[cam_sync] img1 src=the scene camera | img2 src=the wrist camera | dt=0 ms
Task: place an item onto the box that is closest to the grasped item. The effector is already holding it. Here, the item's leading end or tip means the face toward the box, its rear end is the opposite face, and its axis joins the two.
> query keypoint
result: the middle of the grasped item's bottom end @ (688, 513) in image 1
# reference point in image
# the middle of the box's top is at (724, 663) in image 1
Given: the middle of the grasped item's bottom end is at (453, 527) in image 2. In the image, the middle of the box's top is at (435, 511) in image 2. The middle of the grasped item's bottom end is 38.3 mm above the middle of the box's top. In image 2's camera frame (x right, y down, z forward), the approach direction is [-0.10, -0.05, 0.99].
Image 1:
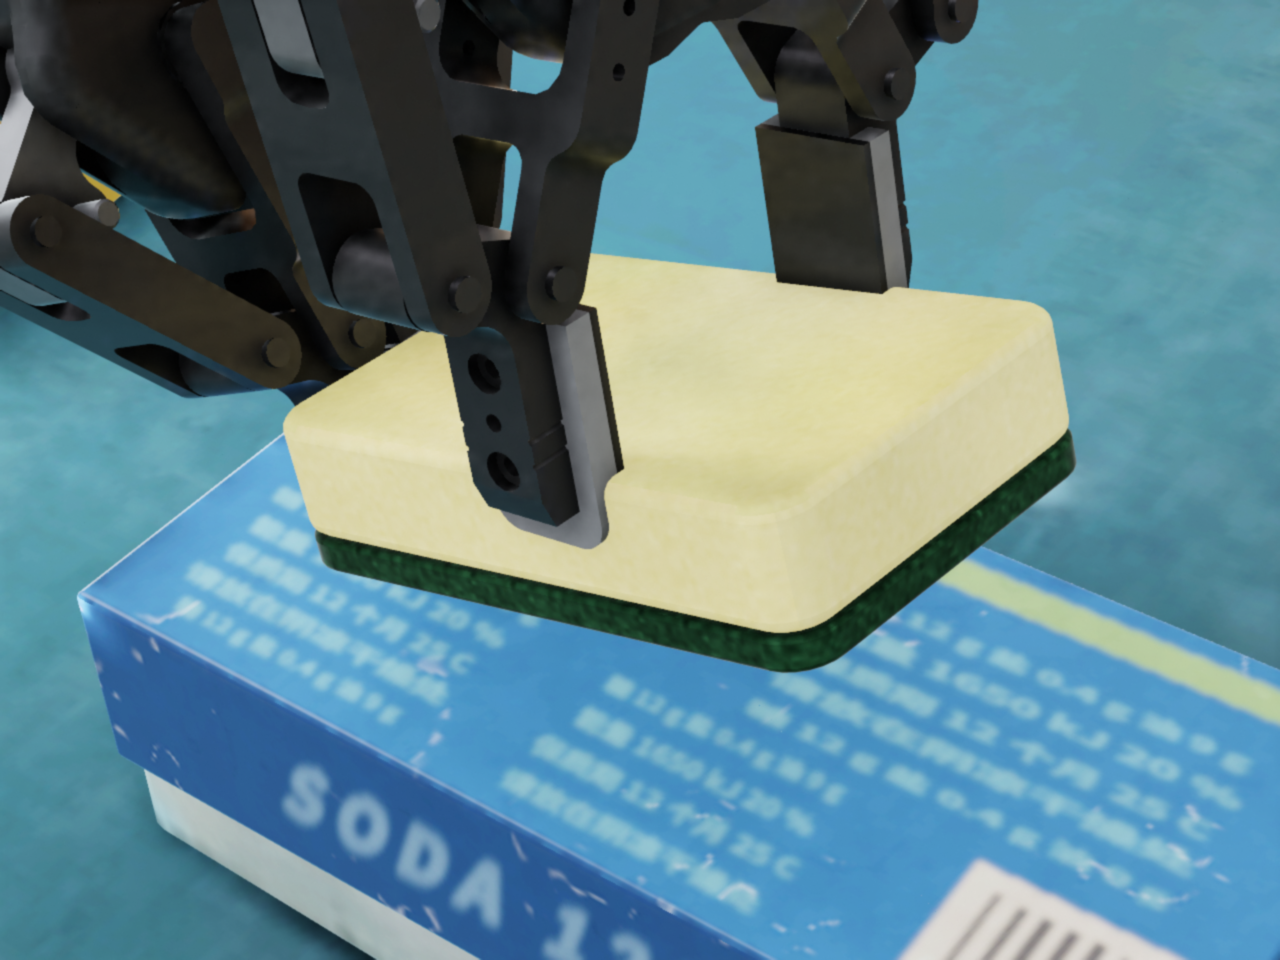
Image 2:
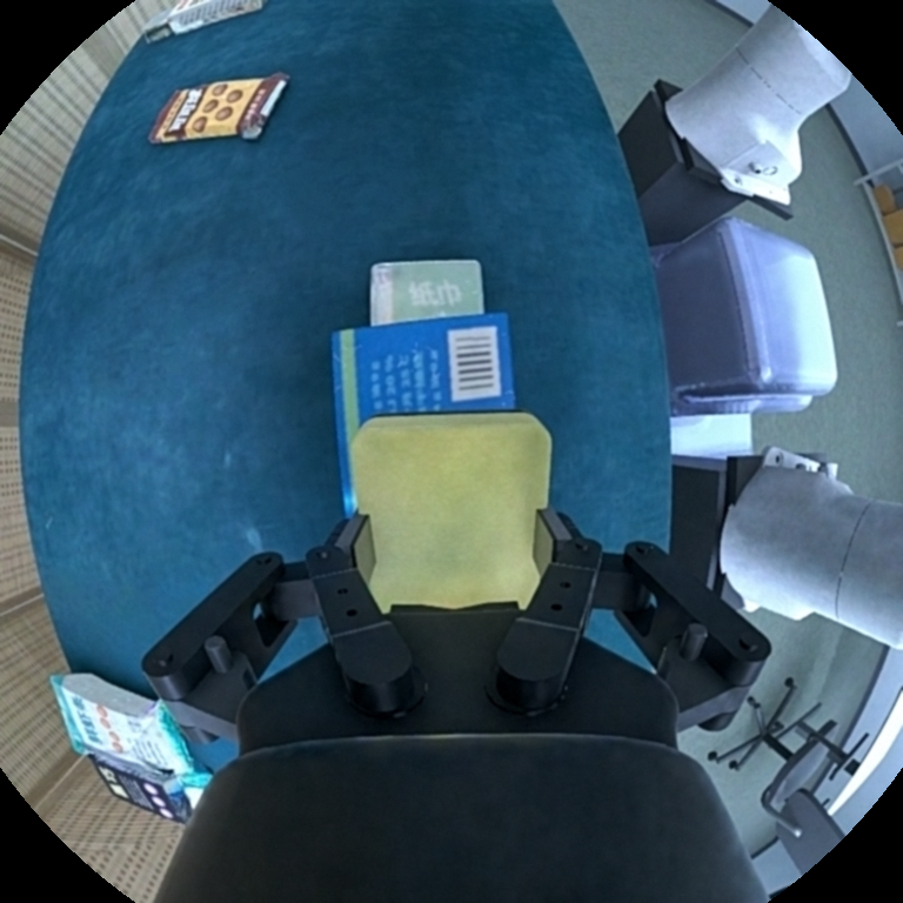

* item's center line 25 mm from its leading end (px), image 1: (655, 374)
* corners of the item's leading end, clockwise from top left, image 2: (362, 413), (536, 407), (523, 610), (388, 615)
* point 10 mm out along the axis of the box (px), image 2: (436, 515)
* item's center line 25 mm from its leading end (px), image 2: (454, 558)
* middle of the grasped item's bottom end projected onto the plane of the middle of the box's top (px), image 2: (446, 510)
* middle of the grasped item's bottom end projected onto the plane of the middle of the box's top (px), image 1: (702, 685)

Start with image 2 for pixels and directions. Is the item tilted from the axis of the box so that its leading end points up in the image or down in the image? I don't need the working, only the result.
up

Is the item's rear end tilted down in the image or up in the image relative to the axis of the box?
down

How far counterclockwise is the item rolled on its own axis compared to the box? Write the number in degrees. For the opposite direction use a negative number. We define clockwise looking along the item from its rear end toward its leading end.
-2

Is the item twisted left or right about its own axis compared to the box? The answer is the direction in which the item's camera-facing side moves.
right

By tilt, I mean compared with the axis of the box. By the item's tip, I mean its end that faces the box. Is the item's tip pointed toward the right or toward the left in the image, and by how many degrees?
Toward the right, 5°

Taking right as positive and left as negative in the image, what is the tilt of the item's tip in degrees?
5°

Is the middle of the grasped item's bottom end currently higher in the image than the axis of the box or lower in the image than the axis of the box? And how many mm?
higher, 0.5 mm

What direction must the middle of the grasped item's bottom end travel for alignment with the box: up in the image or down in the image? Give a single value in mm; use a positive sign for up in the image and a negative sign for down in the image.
-0.5

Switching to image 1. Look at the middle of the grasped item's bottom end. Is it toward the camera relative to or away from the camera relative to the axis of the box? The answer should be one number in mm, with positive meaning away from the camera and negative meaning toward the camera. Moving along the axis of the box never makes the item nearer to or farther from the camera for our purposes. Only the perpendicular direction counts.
-5.0

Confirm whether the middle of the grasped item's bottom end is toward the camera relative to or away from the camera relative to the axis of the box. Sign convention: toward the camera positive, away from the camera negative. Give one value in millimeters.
+5.0
